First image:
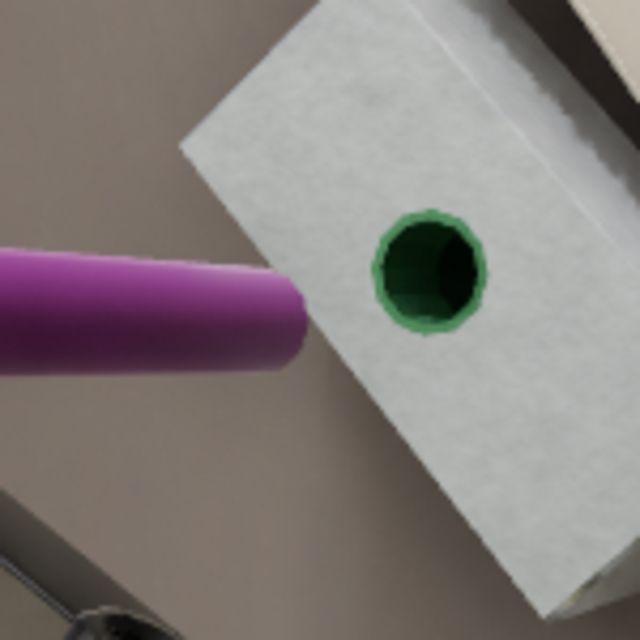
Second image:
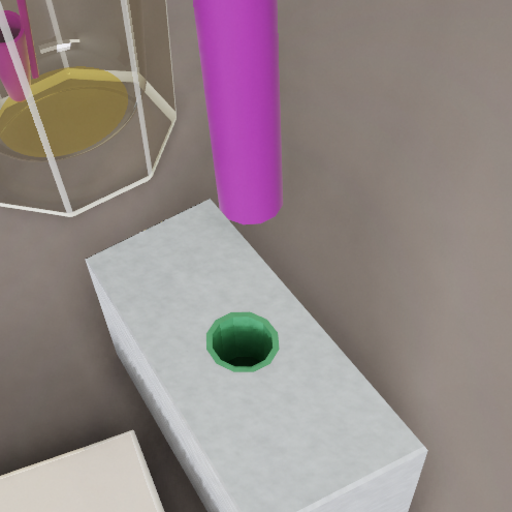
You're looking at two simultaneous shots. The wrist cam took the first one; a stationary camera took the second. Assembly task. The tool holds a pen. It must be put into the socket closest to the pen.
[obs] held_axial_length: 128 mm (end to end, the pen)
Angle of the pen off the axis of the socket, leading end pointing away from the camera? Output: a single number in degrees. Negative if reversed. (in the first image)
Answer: 0
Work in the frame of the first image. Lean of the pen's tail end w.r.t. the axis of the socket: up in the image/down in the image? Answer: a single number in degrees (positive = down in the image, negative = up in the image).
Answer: -1
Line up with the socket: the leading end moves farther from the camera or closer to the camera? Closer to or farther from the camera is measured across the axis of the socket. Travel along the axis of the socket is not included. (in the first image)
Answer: closer
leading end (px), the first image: (261, 321)
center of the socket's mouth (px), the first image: (429, 272)
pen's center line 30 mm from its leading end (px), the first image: (68, 315)
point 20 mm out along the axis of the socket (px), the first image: (337, 269)
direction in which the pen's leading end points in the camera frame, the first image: [0.48, 0.13, 0.87]
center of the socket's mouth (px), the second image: (241, 341)
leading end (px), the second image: (250, 200)
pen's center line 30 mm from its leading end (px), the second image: (236, 19)
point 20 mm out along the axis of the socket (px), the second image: (235, 269)
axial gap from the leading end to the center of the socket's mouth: 0.0304 m
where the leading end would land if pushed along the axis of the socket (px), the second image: (257, 321)
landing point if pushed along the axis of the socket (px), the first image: (410, 318)
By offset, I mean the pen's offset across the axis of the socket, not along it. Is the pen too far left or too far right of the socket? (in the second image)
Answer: right
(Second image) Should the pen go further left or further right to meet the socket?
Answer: left
